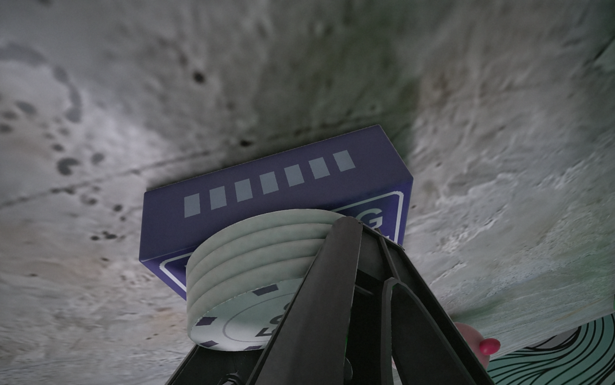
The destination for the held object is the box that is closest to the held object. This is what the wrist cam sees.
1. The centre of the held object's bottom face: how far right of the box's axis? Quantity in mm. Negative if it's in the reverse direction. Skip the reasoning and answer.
-5
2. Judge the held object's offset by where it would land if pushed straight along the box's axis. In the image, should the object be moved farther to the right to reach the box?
Yes
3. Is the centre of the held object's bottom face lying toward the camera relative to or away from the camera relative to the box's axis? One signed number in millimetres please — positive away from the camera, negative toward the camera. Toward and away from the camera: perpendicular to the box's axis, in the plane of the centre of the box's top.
-34
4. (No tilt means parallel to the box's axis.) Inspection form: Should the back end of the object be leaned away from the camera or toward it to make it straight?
The back end should be leaned 2.8° toward the camera.
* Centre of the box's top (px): [309, 298]
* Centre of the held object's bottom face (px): [279, 260]
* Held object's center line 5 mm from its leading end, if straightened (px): [283, 280]
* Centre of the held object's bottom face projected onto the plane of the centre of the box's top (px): [276, 248]
